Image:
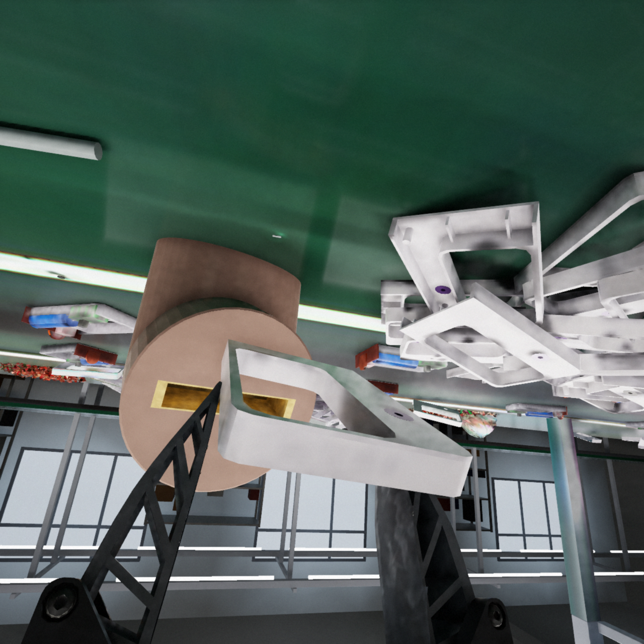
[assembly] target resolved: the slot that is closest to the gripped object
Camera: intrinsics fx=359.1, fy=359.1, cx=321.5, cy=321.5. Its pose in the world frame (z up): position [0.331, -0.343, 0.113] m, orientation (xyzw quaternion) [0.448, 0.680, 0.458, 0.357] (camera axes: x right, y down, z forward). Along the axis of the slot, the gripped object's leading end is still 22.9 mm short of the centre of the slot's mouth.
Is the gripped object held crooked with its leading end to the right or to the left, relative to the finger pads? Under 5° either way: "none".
none
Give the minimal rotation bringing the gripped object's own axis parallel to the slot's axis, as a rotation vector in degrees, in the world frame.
[-5, 3, -11]
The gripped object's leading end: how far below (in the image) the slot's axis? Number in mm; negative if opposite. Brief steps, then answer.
Leading end at (290, 366), slot at (230, 403)
Gap along the axis ≈ 22.9 mm
Pushed straight in, it lands at (274, 353)
Its miss has a component of 41.8 px toward the top of the picture
Scale that way ≈ 1.77 px/mm
Offset = 41.8 / 1.77 = 23.6 mm
Final answer: -23.6
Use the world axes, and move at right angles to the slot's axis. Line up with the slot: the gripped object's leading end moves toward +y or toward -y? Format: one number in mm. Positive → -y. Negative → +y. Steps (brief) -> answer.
Move to the right ≈ -25.4 mm, along [0.06, 0.95, -0.30]
Move toward the bottom of the picture ≈ 23.6 mm, along [0.47, 0.24, 0.85]
y: -25.4 × 0.95 + 23.6 × 0.24 = -18.5 mm
Final answer: 18.5
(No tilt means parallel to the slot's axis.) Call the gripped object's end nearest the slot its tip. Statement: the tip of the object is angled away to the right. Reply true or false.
true
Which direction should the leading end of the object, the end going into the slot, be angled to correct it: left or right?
left
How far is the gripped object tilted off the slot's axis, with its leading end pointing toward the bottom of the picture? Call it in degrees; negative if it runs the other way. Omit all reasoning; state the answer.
6
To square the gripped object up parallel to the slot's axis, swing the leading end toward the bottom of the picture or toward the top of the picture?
up
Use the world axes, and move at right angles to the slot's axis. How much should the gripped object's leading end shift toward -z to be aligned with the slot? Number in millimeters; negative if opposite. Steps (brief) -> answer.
Move to the right ≈ -25.4 mm, along [0.06, 0.95, -0.30]
Move toward the bottom of the picture ≈ 23.6 mm, along [0.47, 0.24, 0.85]
z: -25.4 × -0.3 + 23.6 × 0.85 = 27.7 mm
Final answer: -27.7
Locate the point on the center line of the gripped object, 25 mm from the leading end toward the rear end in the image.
(300, 379)
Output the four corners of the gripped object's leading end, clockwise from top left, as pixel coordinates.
(228, 338), (352, 370), (346, 390), (221, 361)
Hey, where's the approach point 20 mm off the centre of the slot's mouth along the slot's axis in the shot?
(239, 419)
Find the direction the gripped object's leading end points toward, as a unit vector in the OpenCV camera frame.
[-0.26, -0.11, 0.96]
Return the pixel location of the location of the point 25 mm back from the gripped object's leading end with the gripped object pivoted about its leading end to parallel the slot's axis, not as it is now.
(312, 383)
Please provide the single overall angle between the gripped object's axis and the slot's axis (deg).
13
